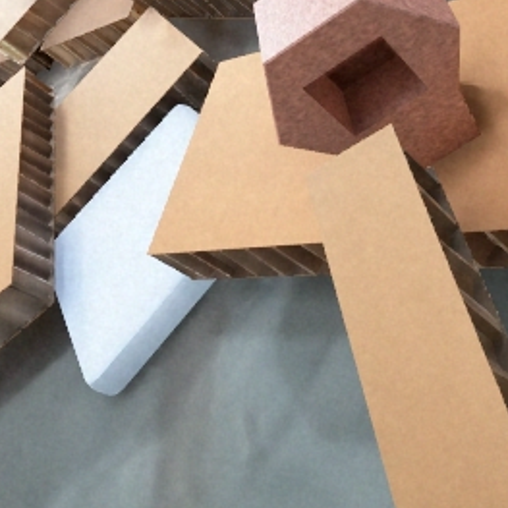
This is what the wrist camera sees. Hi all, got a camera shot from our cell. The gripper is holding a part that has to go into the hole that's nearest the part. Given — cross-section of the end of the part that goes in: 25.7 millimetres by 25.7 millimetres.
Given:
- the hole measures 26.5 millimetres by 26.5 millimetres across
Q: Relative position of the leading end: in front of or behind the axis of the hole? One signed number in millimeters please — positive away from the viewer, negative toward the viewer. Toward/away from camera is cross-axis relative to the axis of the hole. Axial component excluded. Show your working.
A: Leading end at (371, 170), hole at (367, 88)
Gap along the axis ≈ 24.1 mm
Pushed straight in, it lands at (352, 107)
Its miss has a component of 13.2 px away from the viewer
Scale that way ≈ 2.54 px/mm
Offset = 13.2 / 2.54 = 5.2 mm
Final answer: +5.2

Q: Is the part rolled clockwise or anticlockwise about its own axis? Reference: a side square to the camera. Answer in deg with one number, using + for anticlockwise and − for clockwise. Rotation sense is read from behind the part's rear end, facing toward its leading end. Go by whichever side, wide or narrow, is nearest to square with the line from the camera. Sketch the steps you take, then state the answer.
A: Across its leading end, its midline runs from (329, 194) to (413, 145)
Square to the camera, that would run from (324, 187) to (417, 153)
So it's rolled about 17° anticlockwise
Final answer: +17

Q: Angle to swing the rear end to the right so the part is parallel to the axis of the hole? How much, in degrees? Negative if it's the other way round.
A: -3

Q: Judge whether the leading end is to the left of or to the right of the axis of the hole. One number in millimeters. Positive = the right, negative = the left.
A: -5.5

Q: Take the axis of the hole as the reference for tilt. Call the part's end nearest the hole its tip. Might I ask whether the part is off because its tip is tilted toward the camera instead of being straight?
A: Yes

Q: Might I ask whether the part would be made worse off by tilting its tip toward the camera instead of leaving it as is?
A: Yes
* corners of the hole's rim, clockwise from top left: (301, 88), (381, 35), (429, 89), (355, 136)
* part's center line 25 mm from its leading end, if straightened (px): (394, 251)
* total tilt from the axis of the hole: 7°
